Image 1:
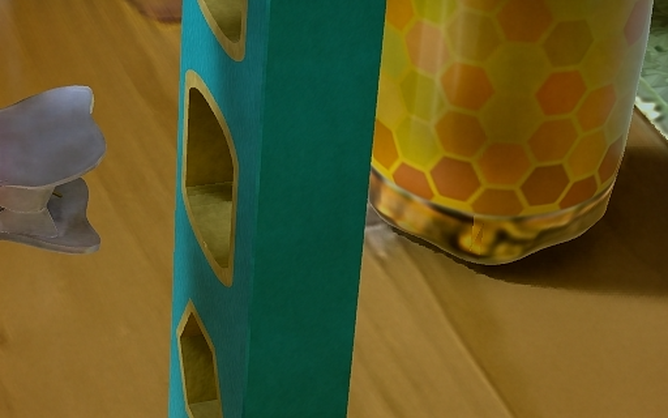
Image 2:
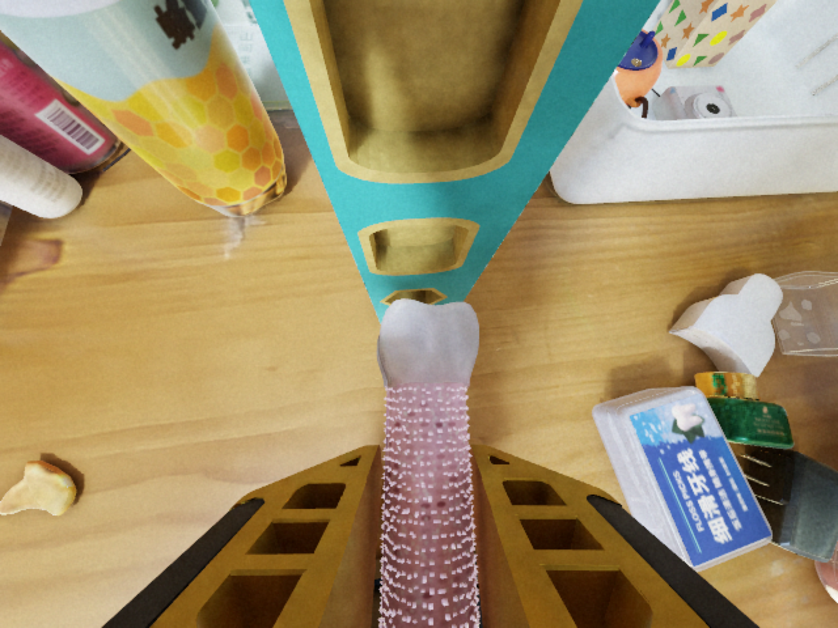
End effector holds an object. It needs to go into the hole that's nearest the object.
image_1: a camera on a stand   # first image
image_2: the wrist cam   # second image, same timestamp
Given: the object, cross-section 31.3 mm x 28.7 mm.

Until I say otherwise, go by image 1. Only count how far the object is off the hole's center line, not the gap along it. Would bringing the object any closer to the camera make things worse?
Yes

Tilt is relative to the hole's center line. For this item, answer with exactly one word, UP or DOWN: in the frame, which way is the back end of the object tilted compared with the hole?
UP

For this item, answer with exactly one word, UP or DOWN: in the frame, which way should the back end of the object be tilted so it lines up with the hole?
DOWN

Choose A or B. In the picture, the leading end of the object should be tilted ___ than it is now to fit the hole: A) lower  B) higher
B

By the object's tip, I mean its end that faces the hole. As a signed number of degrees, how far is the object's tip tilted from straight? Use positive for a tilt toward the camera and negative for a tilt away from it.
+3.5°

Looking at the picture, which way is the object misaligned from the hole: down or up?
Up

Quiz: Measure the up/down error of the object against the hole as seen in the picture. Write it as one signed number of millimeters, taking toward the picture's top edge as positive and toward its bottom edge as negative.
+5.3 mm
